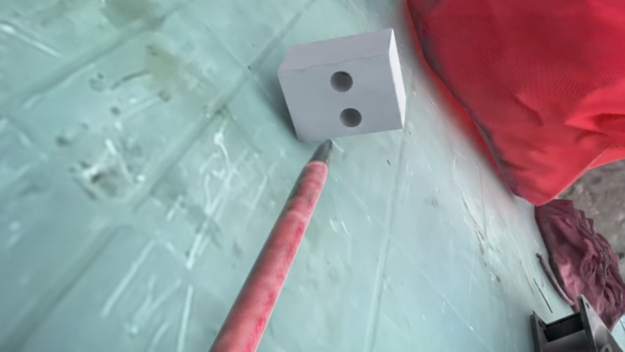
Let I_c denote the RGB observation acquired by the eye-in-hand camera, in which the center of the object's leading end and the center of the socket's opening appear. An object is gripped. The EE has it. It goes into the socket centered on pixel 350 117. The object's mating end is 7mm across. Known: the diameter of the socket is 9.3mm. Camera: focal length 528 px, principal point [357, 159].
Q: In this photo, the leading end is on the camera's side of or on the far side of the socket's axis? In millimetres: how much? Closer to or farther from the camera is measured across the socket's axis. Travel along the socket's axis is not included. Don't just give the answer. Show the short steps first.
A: Leading end at [328, 142], socket at [350, 117]
Gap along the axis ≈ 32.2 mm
Pushed straight in, it lands at [340, 101]
Its miss has a component of 13.1 px towards the camera
Scale that way ≈ 2.12 px/mm
Offset = 13.1 / 2.12 = 6.2 mm
Answer: Camera's side, 6.2 mm
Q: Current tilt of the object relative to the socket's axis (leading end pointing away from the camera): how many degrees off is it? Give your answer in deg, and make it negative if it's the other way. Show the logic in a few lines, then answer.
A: If it were straight, the object would be seen about 33° from end-on
It's seen about 28° from end-on
Its tail end leans 33 - 28 = 5° towards the camera, so its leading end points away from the camera
Answer: +5
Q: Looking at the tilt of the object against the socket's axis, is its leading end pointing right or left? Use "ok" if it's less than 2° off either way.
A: Right
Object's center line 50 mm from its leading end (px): [292, 219]
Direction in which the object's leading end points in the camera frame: [0.15, -0.45, 0.88]
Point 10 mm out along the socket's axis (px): [347, 129]
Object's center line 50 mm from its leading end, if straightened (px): [301, 236]
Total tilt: 7°
